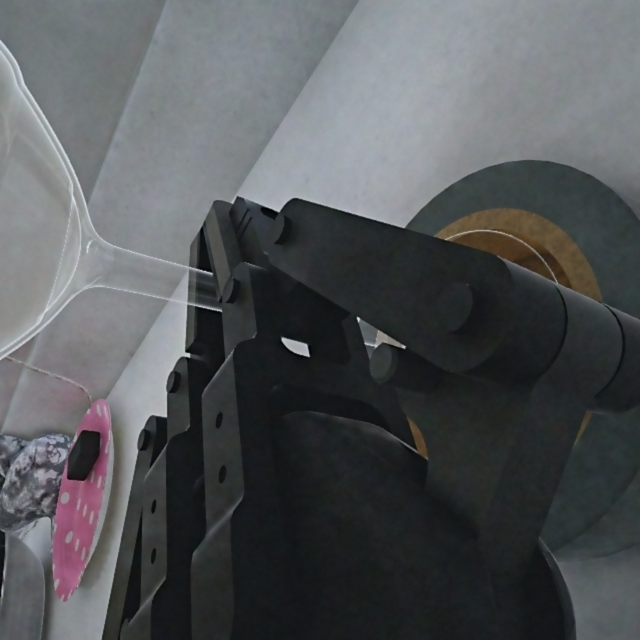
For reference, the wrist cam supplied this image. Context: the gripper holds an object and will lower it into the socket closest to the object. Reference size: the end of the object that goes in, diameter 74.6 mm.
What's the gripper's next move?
It's lined up and straight, so push it straight in.
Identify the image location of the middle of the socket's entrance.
(464, 351)
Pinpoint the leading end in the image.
(457, 350)
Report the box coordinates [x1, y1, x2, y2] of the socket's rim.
[384, 228, 581, 481]
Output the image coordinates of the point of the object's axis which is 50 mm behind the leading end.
(323, 319)
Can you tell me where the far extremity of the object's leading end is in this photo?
(382, 333)
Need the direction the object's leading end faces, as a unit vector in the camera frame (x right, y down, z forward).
[0.82, 0.19, 0.54]
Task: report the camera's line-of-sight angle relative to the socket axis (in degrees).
44.3°
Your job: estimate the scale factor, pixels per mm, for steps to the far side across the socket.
2.4
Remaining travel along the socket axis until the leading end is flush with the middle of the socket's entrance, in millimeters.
3.3 mm
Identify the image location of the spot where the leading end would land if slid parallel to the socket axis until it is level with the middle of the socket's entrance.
(465, 352)
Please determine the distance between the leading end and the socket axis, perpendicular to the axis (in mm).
0.4 mm
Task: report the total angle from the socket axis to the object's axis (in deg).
1.5°
